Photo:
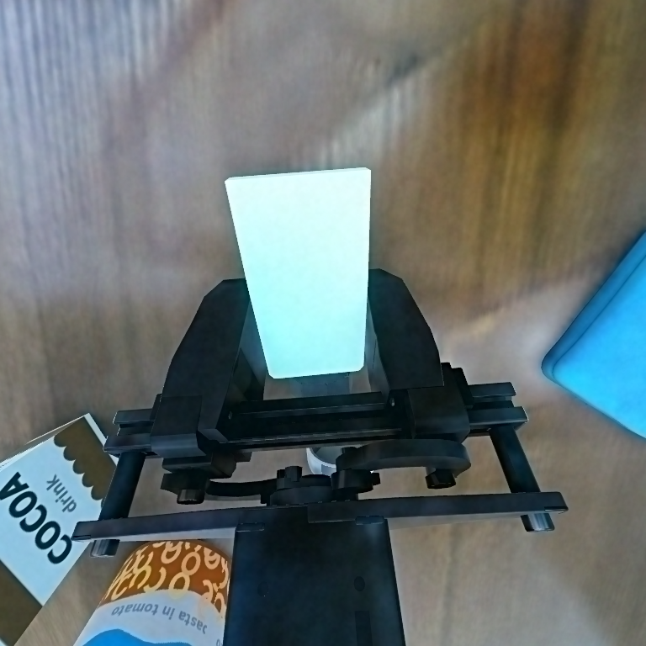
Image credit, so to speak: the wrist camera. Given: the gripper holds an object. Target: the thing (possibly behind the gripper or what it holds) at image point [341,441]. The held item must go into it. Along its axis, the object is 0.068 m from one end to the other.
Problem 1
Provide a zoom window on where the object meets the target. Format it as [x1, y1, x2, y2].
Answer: [180, 170, 570, 560]
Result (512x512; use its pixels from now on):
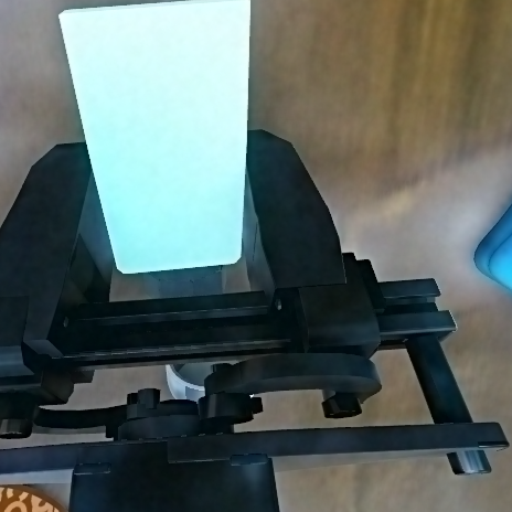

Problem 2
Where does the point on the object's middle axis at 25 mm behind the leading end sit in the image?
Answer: (179, 198)

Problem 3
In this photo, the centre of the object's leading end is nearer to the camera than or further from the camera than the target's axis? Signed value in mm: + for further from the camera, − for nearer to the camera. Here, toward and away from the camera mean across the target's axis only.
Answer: -3

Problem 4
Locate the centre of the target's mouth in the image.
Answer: (211, 355)

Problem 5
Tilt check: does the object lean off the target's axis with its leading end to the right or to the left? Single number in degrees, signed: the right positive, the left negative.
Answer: 0

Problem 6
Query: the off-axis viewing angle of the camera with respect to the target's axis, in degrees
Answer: 53

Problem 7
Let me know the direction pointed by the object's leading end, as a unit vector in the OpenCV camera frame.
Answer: [0.08, 0.96, 0.28]

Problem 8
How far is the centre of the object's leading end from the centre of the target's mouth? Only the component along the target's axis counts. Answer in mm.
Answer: 25 mm

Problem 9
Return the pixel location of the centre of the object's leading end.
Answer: (186, 286)

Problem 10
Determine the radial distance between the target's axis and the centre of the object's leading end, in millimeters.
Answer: 7
